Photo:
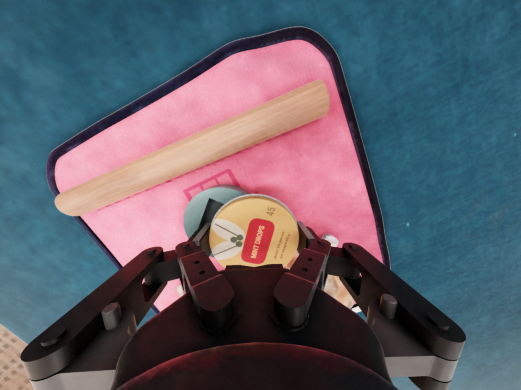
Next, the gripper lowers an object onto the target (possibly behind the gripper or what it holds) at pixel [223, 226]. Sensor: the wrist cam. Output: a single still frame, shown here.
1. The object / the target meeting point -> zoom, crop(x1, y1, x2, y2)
crop(120, 110, 340, 330)
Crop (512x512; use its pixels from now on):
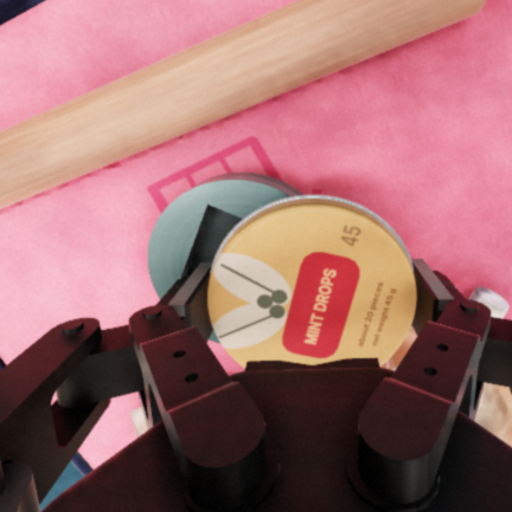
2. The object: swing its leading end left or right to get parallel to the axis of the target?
Right
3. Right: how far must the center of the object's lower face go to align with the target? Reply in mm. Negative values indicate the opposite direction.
-29.4
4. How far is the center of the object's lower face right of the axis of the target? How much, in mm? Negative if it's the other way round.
29.4
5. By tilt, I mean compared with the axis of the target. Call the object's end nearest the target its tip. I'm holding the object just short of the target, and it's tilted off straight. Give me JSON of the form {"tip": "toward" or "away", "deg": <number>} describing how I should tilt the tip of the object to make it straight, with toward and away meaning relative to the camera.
{"tip": "toward", "deg": 2}
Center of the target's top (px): (240, 269)
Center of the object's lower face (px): (313, 292)
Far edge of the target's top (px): (221, 344)
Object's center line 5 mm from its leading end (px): (313, 299)
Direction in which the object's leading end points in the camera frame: [-0.04, -0.27, 0.96]
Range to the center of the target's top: 15.0 cm
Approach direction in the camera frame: [0.02, -0.29, 0.96]
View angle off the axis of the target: 31 degrees
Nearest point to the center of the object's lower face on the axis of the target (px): (236, 278)
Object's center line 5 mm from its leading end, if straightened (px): (312, 300)
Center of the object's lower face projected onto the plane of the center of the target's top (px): (314, 283)
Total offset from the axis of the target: 29.6 mm
